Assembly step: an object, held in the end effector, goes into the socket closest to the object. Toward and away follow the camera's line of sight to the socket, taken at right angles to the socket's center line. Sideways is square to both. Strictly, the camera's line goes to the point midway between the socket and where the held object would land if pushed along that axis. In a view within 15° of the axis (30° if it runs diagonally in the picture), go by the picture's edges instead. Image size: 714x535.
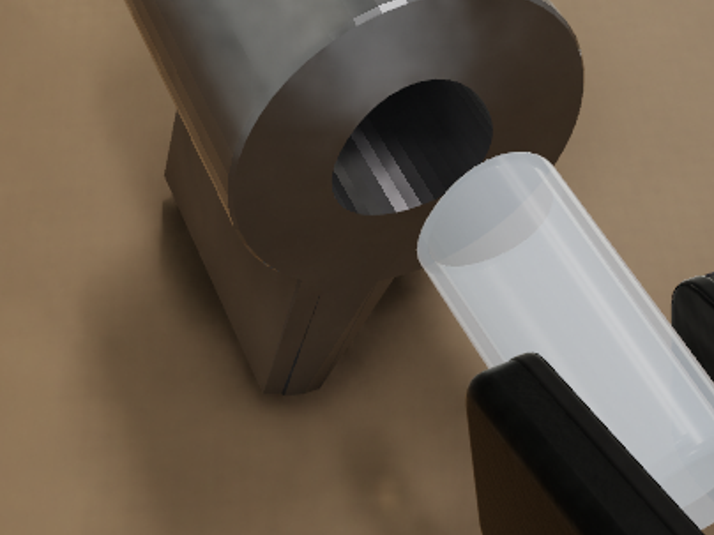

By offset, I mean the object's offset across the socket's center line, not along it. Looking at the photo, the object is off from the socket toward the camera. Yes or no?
Yes
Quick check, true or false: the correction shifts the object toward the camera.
False
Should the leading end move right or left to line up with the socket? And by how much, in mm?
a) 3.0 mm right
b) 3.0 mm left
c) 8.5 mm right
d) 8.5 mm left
b
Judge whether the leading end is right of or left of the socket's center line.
Right
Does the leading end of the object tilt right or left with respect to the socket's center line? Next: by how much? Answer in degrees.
Left, 1°
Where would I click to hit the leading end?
[491, 215]
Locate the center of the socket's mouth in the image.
[414, 151]
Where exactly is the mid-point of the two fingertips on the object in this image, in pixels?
[603, 400]
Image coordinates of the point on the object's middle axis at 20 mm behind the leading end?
[599, 371]
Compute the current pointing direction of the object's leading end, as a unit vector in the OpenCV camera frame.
[-0.40, -0.70, 0.59]
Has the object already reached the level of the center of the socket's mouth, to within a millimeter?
No
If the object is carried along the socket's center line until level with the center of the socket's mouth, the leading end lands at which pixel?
[435, 130]
